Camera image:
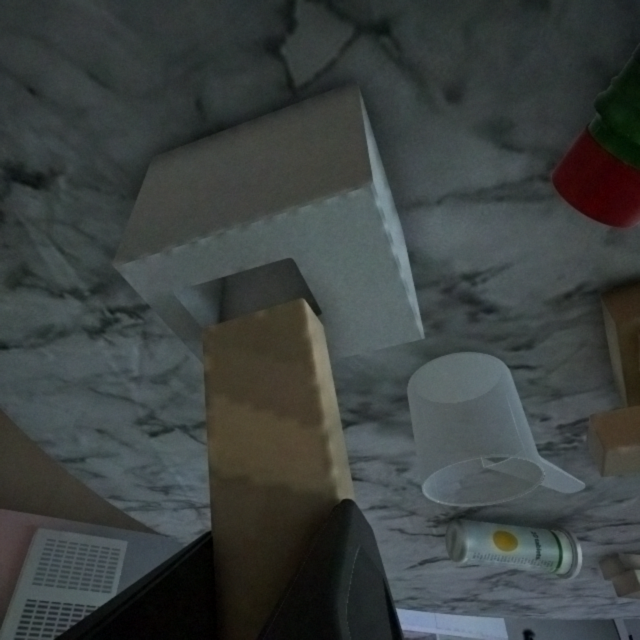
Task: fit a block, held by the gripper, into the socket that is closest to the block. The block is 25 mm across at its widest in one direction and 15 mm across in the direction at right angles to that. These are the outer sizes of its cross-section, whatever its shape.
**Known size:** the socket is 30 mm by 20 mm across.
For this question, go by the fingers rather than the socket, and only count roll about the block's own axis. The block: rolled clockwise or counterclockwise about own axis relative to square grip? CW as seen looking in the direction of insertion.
Clockwise
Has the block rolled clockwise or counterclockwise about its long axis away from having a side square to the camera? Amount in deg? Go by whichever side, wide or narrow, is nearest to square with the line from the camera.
20° counterclockwise
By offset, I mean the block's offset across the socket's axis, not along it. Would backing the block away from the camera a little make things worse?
Yes
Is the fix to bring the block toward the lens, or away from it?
Toward the lens, 1.6 mm.
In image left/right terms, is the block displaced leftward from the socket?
No
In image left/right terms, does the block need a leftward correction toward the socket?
Yes
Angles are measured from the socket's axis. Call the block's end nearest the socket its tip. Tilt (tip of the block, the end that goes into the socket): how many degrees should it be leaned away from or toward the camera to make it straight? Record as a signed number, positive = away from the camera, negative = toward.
11°
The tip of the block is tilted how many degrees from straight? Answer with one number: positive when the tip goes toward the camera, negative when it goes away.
+11°
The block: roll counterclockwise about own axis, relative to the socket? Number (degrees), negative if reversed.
-1
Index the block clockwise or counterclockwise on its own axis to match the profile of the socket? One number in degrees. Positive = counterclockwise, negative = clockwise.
+1
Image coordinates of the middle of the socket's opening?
(249, 303)
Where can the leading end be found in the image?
(264, 326)
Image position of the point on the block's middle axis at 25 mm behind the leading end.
(276, 429)
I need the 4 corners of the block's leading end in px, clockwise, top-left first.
(200, 327), (303, 295), (323, 324), (230, 352)
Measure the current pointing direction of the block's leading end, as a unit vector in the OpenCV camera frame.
[-0.16, -0.86, 0.49]
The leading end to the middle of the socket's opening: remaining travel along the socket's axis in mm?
5.4 mm
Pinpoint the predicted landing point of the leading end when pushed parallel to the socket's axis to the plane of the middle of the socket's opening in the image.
(265, 309)
